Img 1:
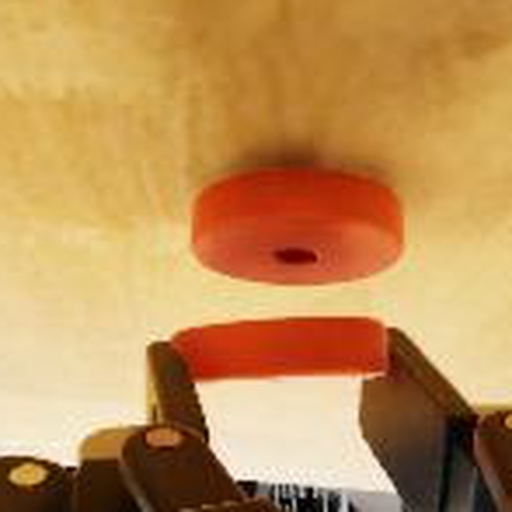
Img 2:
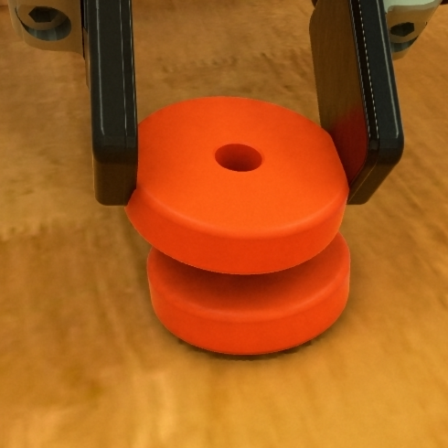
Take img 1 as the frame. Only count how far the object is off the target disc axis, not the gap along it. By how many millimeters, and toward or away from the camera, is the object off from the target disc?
2.2 mm away from the camera.
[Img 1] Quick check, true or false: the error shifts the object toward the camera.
False
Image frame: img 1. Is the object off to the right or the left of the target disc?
It's off to the left.
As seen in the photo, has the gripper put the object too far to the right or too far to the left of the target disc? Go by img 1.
It has put it too far to the left.
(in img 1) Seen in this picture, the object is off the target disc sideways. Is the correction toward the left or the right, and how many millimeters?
Toward the right, 3.0 mm
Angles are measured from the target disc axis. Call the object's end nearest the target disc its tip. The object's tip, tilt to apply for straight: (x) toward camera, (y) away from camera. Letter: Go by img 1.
y
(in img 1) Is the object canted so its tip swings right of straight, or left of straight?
Left
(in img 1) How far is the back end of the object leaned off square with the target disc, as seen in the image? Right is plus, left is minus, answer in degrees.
5°
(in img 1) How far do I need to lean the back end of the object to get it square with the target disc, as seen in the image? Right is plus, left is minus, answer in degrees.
-5°
